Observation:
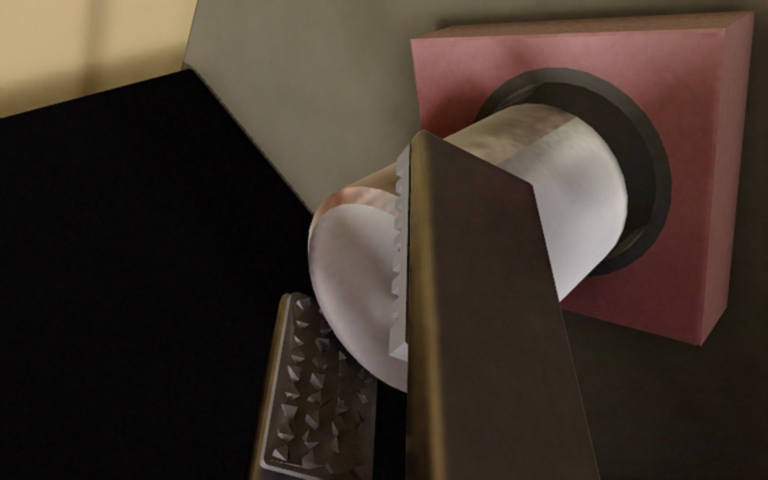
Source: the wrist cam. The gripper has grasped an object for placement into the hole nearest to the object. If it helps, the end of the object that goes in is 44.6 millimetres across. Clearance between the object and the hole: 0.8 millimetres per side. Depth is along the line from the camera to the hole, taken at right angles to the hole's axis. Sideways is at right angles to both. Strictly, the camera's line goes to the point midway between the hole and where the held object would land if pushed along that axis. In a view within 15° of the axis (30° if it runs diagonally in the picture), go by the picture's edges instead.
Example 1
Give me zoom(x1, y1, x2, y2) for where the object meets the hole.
zoom(318, 0, 768, 450)
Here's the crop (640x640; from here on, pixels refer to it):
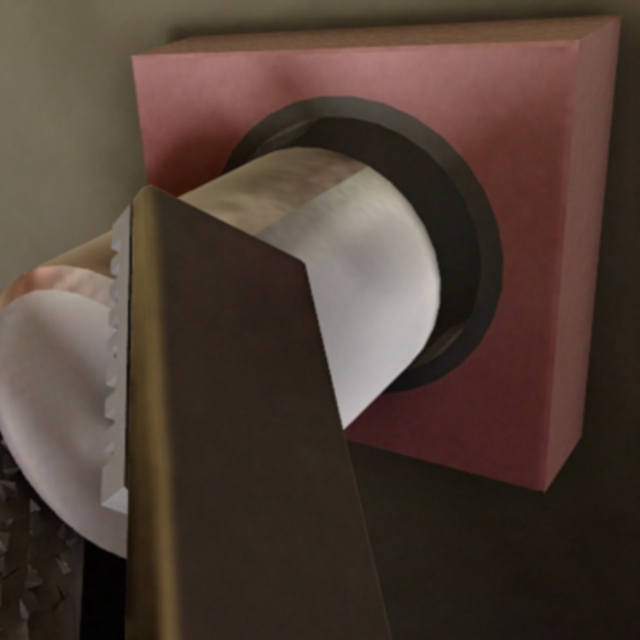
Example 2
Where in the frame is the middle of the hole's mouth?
(342, 253)
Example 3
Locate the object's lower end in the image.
(317, 270)
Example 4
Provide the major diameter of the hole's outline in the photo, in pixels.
275 px
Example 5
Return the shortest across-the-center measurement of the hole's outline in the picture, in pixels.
235 px
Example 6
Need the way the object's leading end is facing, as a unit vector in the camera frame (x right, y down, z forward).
[0.66, -0.40, 0.64]
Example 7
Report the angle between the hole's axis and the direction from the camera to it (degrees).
34 deg
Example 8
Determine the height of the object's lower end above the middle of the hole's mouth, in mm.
1 mm
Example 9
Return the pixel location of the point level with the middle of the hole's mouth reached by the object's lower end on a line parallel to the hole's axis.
(319, 269)
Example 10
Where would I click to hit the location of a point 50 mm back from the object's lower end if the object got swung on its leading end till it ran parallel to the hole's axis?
(139, 395)
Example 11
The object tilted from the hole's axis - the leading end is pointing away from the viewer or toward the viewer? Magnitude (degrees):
0 deg
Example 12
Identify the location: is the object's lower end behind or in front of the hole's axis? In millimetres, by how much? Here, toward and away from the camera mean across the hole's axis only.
Behind, 6 mm
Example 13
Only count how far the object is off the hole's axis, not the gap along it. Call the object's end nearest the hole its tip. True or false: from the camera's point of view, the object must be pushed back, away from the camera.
False
